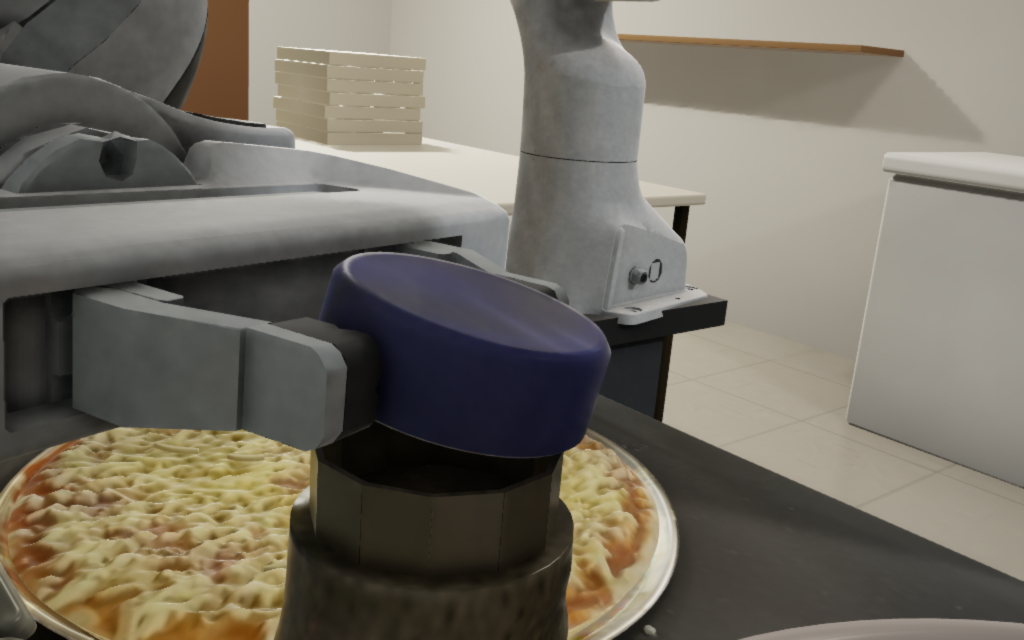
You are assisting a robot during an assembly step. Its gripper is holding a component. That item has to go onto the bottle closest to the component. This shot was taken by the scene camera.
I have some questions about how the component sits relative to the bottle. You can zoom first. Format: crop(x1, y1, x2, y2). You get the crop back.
crop(230, 130, 710, 610)
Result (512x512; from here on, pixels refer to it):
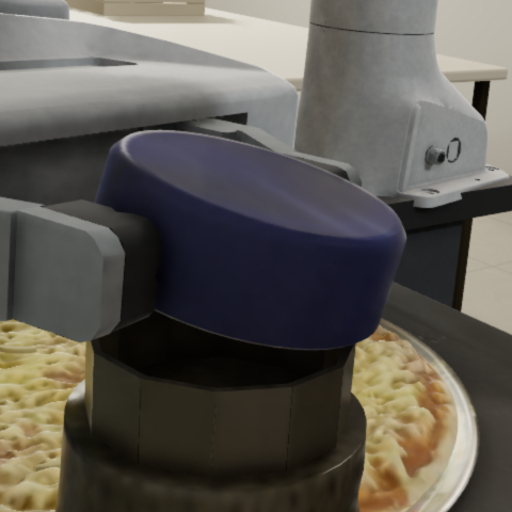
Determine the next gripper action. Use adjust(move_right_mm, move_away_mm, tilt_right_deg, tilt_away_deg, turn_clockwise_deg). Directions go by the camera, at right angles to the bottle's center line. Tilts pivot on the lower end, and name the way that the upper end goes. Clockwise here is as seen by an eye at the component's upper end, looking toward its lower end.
adjust(-1.4, -1.8, -13, 1, 0)
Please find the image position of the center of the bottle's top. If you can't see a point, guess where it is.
x=222, y=331
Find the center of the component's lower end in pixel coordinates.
x=233, y=278
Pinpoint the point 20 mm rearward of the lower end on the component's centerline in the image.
x=263, y=180
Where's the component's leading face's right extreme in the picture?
x=376, y=317
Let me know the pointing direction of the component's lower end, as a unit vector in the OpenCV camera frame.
[-0.29, 0.92, 0.25]
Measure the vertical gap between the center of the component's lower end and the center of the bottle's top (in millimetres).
10 mm
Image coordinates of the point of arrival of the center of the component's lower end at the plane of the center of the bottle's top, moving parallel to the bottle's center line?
x=230, y=328
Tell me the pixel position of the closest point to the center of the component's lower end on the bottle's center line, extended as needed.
x=225, y=281
